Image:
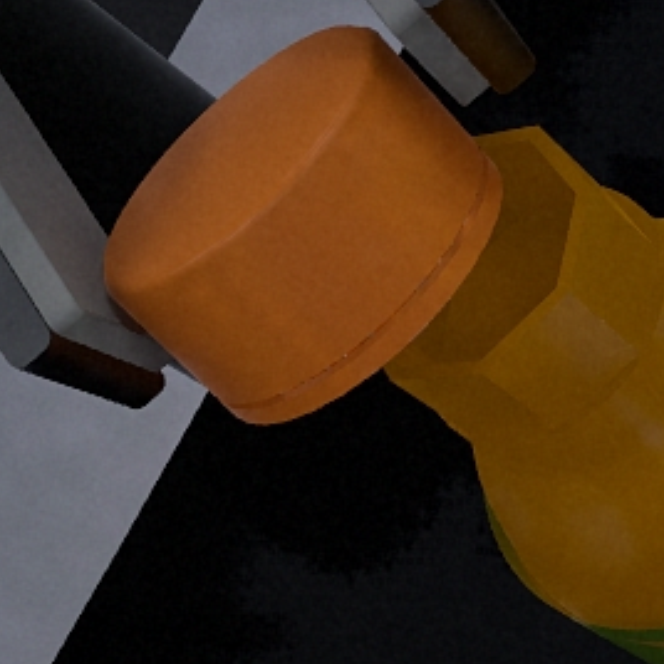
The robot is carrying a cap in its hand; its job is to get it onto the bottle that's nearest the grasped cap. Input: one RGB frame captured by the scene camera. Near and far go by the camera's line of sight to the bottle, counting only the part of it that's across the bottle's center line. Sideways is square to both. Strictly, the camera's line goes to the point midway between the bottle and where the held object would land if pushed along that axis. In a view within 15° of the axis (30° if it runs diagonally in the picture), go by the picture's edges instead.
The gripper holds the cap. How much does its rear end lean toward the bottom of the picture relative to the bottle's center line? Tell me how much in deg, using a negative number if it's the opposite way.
-9
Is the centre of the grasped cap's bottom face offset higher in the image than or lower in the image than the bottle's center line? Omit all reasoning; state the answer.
Lower
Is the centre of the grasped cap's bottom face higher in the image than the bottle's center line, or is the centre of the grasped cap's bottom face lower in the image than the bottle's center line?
Lower
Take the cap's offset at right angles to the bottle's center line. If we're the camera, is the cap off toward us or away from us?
away from us
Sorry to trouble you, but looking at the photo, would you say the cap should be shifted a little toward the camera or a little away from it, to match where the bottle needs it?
toward
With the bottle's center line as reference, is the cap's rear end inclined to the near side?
No
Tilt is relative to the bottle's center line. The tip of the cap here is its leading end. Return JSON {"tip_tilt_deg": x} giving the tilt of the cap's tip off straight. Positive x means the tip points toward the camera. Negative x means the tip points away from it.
{"tip_tilt_deg": 19}
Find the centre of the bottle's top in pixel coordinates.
(464, 253)
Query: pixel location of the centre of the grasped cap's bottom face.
(363, 289)
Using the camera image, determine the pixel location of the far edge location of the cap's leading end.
(310, 254)
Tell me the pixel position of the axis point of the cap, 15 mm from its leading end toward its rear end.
(251, 172)
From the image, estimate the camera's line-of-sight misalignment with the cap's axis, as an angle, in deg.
68 degrees
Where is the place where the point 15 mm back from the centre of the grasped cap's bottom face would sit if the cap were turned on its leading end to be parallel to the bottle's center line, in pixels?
(254, 210)
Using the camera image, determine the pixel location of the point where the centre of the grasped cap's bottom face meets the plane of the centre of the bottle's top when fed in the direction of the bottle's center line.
(399, 315)
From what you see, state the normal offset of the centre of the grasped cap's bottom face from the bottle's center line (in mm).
8.4 mm
